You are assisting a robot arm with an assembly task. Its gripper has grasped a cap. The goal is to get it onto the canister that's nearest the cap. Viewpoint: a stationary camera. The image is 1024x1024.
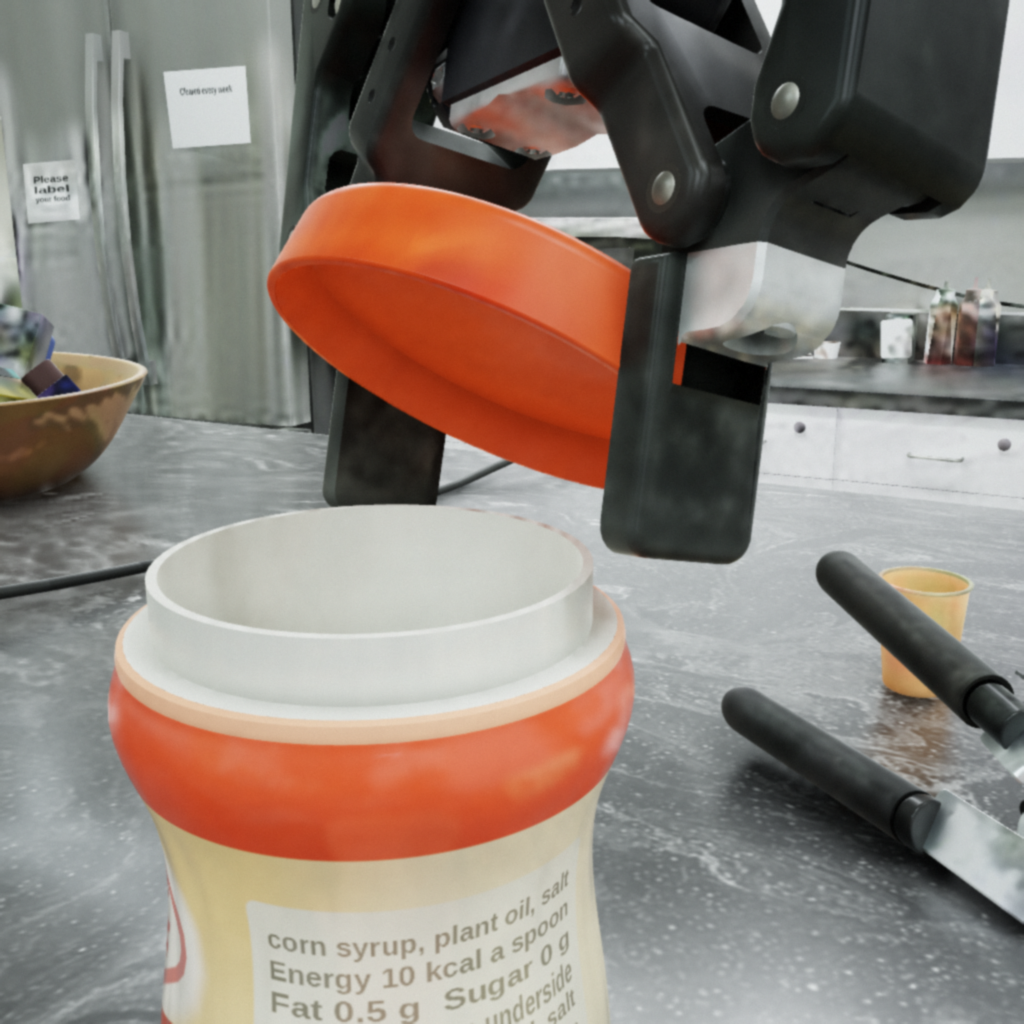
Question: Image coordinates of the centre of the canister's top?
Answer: (374,557)
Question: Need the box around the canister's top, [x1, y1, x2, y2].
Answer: [144, 504, 592, 637]
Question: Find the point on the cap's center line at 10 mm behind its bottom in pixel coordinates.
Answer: (510,338)
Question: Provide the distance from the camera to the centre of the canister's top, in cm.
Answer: 16.2 cm
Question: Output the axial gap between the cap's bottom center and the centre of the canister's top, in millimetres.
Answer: 21.7 mm
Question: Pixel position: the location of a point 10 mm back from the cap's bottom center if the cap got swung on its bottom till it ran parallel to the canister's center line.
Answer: (485,329)
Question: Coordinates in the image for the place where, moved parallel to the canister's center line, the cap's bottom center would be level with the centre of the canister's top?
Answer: (486,526)
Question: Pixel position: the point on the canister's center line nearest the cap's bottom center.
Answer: (369,411)
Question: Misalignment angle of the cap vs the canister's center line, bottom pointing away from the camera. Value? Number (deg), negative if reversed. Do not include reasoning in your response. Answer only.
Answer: -25
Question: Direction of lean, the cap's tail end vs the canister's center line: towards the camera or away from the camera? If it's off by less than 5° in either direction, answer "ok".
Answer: Away
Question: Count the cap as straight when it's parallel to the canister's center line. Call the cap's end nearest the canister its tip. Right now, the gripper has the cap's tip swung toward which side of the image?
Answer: Left
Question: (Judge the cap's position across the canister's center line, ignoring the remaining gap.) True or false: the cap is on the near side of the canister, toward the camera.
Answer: False
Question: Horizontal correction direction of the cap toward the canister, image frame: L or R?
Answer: L
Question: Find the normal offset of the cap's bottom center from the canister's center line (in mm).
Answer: 23.6 mm
